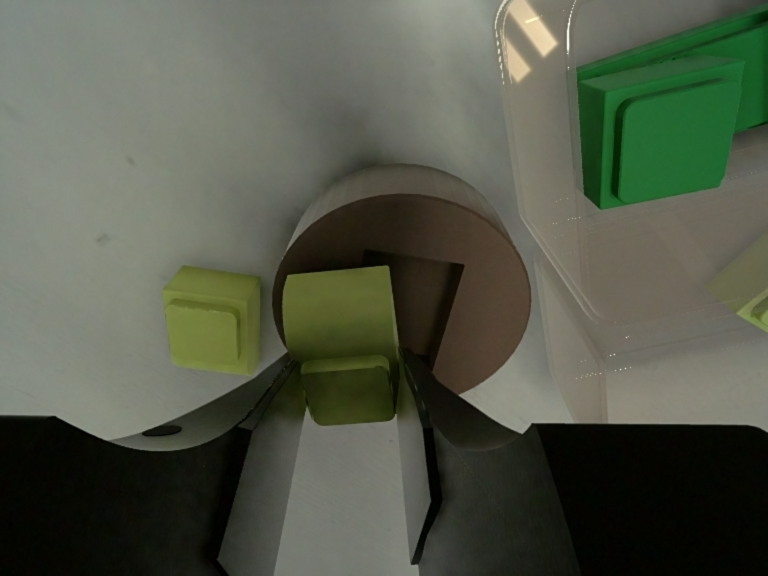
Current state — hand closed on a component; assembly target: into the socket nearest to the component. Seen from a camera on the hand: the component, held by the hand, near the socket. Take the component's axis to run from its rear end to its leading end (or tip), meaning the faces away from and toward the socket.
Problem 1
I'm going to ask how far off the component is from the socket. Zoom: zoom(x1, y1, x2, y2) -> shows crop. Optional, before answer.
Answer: zoom(80, 130, 490, 540)
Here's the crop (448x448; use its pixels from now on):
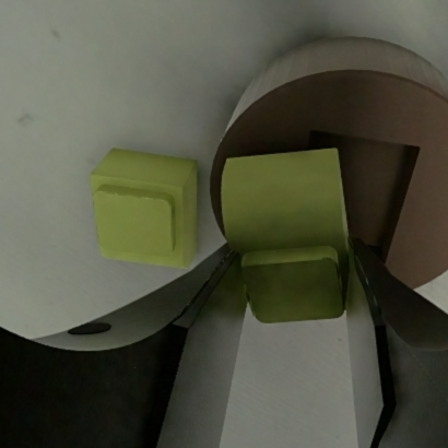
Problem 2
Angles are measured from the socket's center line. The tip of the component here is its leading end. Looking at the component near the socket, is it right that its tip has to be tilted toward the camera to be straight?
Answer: No
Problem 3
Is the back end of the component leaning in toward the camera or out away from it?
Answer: away
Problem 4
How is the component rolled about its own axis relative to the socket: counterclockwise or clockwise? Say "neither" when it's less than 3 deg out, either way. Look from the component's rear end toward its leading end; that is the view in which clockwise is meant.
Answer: counterclockwise
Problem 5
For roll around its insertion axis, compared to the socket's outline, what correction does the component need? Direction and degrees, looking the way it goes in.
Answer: Clockwise 16°
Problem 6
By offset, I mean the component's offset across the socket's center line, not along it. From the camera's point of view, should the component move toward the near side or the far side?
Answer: Toward the near side.
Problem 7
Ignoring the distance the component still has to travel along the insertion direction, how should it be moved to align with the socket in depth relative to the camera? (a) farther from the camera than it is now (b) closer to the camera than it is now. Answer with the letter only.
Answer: b
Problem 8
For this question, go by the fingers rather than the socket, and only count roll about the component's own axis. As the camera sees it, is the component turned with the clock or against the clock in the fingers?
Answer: against
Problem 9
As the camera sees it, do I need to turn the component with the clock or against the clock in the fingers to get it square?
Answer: with
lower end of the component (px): (294, 215)
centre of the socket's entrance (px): (350, 205)
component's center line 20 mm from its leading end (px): (290, 263)
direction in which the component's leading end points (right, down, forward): [0.00, -0.60, 0.80]
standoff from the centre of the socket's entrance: 4 mm
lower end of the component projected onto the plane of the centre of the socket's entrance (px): (295, 208)
